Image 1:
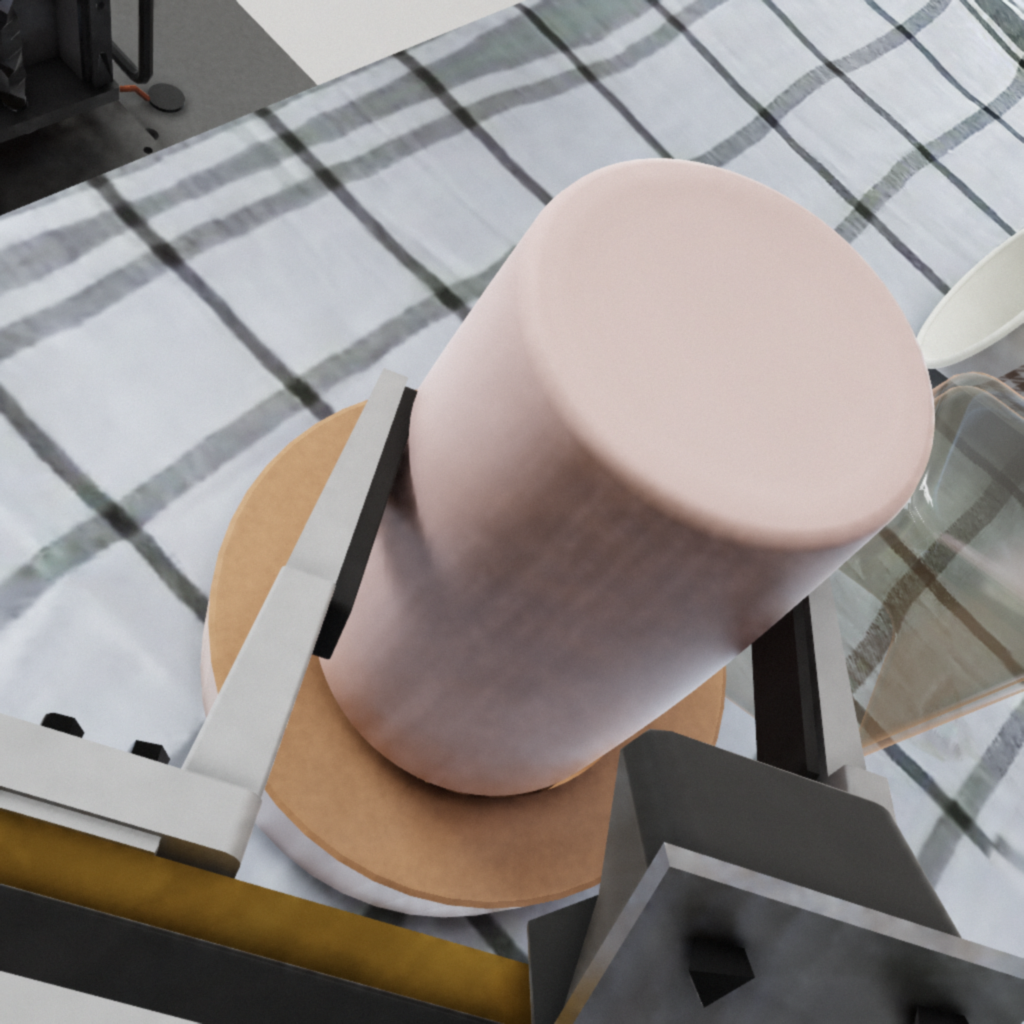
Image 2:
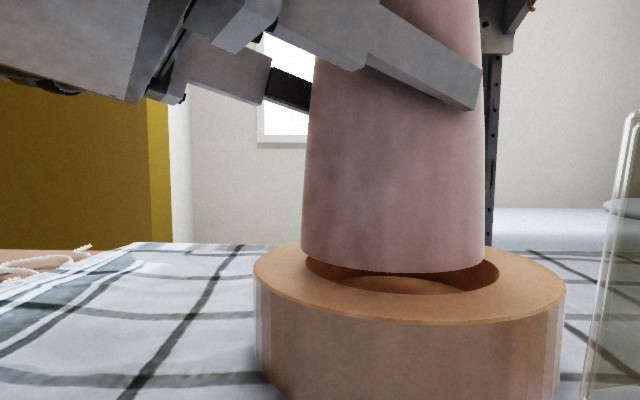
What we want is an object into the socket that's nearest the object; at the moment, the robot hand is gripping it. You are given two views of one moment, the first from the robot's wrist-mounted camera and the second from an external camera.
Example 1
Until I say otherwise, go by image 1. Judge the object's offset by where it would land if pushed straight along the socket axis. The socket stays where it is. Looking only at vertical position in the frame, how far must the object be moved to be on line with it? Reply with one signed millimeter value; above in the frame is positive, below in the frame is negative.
+2.9 mm
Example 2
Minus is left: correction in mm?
2.9 mm
